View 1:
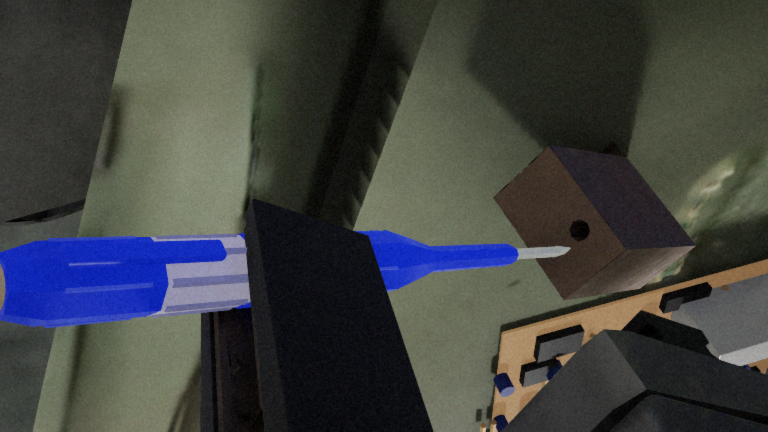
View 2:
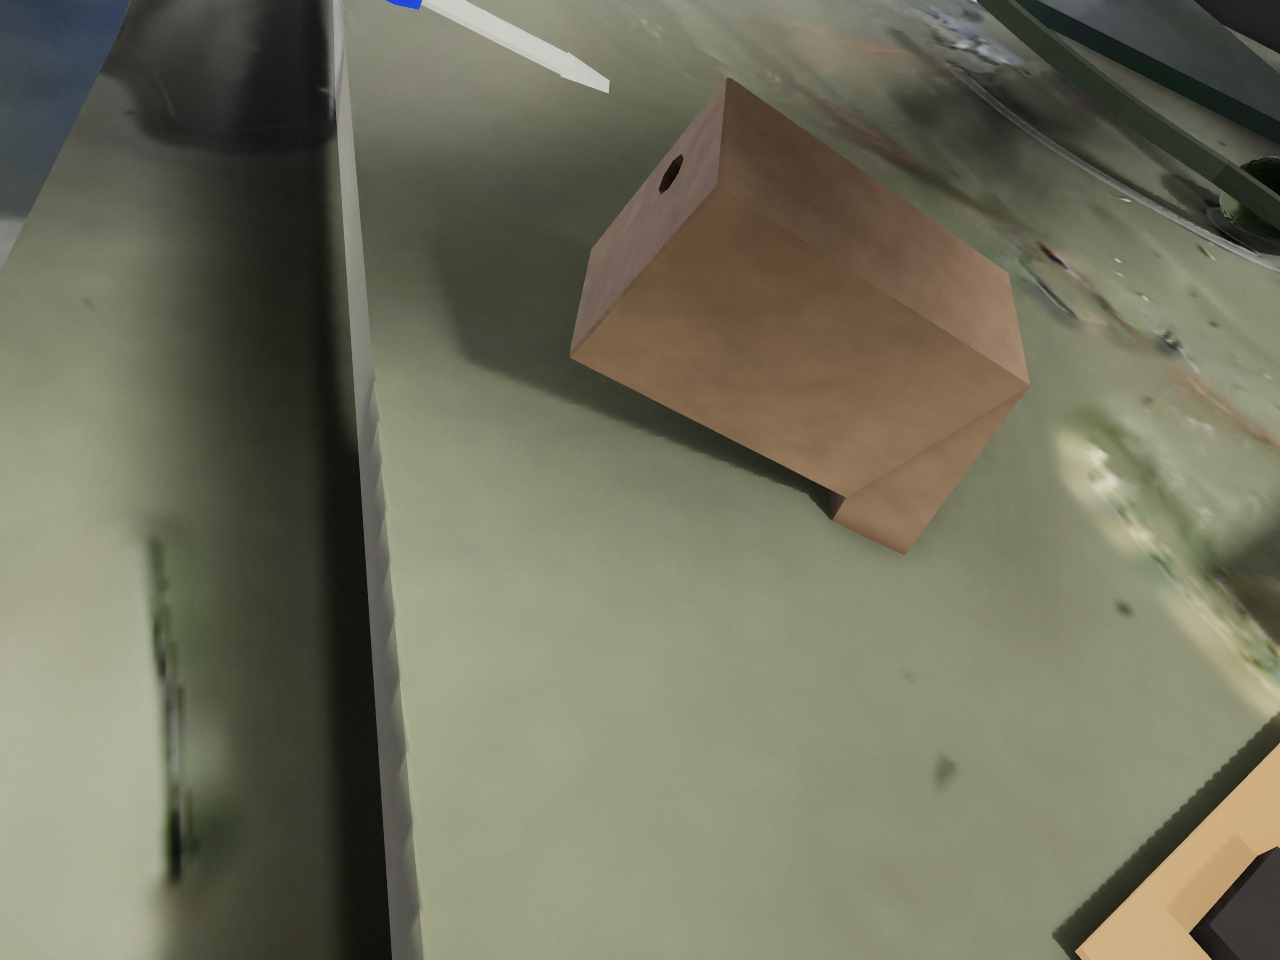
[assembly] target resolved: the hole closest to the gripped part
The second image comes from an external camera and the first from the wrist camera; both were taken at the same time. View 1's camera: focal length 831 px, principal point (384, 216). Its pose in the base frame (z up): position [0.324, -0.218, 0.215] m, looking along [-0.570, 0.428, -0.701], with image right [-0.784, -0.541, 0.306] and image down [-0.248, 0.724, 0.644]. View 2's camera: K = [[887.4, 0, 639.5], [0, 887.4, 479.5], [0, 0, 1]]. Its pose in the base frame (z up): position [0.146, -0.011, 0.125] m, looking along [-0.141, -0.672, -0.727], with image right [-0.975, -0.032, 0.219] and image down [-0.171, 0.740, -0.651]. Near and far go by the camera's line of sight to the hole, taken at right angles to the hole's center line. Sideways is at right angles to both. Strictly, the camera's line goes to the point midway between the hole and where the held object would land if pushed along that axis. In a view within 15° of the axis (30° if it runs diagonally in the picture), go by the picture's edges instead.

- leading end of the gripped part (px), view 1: (568, 250)
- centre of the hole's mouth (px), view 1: (579, 230)
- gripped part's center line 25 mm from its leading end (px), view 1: (516, 254)
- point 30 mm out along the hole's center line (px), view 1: (531, 230)
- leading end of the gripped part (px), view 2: (609, 86)
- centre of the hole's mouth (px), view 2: (670, 174)
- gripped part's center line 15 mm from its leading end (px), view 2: (510, 36)
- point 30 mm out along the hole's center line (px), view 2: (496, 64)
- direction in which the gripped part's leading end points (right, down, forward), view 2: [0.88, 0.28, 0.40]
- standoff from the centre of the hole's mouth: 1.53 cm
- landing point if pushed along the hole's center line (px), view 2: (696, 144)
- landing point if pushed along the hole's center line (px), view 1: (591, 249)
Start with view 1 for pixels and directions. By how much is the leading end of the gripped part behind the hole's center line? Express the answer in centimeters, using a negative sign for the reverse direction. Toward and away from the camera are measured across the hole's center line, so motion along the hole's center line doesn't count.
-0.36
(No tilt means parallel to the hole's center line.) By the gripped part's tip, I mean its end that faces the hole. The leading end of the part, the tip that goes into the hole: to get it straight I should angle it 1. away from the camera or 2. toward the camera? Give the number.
1
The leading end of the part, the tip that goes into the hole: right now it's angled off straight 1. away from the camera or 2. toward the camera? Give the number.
2
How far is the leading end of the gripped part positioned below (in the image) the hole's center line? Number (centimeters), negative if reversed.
0.60
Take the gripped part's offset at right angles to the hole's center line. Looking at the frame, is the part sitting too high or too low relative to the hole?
Too low
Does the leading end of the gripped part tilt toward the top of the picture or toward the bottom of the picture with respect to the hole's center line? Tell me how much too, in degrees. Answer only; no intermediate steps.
0°
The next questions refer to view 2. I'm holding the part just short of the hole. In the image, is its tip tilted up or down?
Up
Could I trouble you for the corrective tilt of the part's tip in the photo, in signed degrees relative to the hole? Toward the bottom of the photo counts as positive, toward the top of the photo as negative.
+6°
